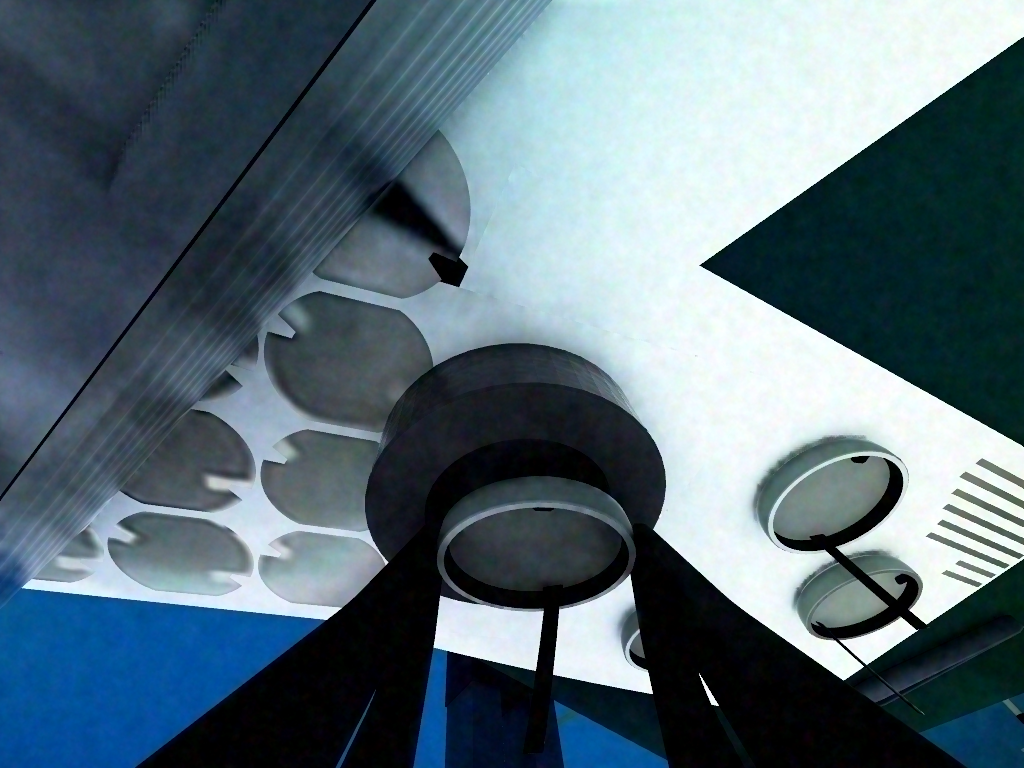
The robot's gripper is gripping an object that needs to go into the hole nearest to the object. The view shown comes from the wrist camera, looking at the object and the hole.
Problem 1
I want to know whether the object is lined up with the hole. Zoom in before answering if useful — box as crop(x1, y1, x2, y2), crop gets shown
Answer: crop(290, 298, 760, 768)
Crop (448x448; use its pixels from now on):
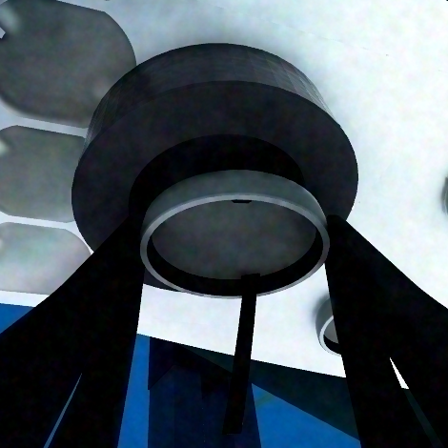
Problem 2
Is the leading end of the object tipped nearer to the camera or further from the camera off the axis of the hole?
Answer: nearer
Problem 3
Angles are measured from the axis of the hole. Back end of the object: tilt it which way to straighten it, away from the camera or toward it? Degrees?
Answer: Toward the camera, 7.1°
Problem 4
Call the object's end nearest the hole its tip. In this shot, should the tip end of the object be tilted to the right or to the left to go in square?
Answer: It should be tilted to the left.
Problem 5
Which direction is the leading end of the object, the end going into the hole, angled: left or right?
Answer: right
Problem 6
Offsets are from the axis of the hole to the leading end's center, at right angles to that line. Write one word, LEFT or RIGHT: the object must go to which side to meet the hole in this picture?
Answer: LEFT
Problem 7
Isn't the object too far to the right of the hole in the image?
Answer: Yes
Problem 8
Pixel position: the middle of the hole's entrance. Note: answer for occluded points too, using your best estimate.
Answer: (218, 206)
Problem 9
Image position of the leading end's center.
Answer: (232, 222)
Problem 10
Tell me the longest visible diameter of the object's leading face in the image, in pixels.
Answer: 173 px
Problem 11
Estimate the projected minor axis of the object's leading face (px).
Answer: 102 px
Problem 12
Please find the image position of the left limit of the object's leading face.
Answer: (148, 228)
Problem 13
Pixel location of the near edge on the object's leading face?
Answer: (223, 165)
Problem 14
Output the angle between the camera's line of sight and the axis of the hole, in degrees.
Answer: 46.7°
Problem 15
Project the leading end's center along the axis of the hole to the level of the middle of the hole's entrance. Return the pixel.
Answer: (229, 205)
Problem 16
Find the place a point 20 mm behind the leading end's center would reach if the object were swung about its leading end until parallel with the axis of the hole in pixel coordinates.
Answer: (244, 292)
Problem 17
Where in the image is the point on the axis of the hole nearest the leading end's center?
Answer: (221, 223)
